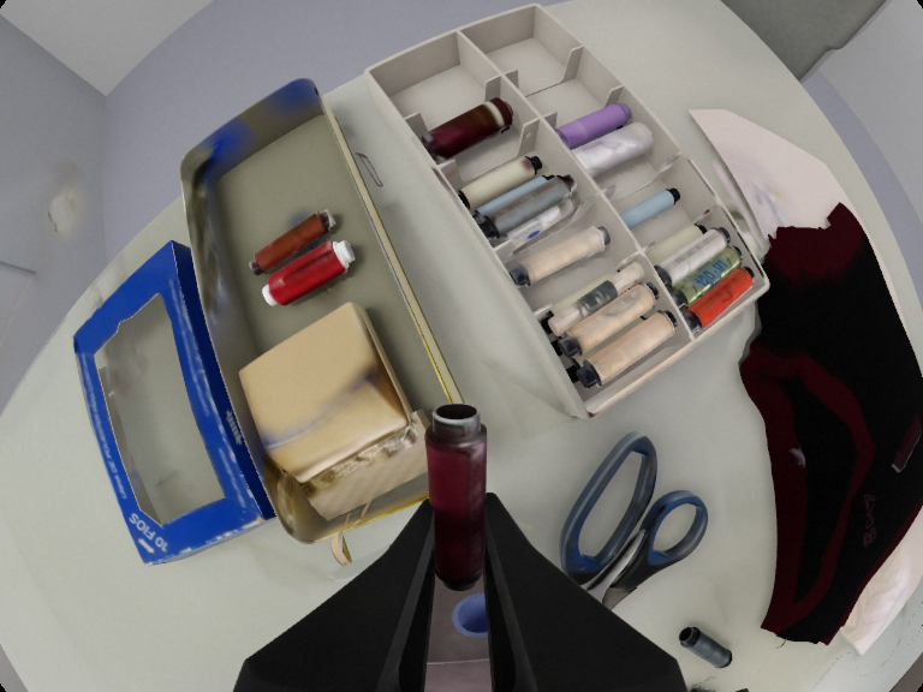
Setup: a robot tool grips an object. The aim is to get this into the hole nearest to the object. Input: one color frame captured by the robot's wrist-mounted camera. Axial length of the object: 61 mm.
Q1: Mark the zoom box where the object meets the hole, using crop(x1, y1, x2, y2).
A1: crop(290, 362, 620, 692)
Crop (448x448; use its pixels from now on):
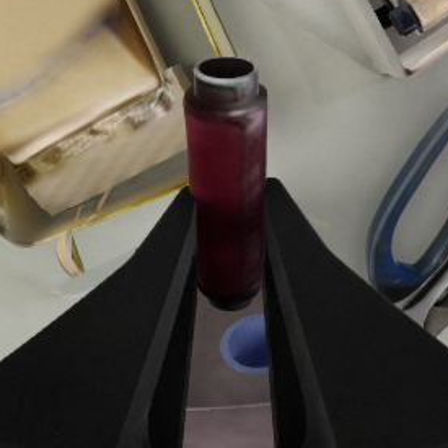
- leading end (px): [230, 294]
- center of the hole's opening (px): [259, 342]
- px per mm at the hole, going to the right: 3.7
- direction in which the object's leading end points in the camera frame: [0.01, 0.97, 0.23]
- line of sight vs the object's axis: 42.8 deg
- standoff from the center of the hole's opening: 24 mm
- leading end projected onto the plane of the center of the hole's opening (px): [246, 349]
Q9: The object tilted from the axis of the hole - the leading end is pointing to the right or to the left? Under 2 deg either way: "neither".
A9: left
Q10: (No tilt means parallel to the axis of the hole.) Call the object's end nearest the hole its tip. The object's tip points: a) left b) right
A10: a
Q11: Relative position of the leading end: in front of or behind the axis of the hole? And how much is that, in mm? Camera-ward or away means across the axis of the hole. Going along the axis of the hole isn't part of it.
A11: in front, 1 mm
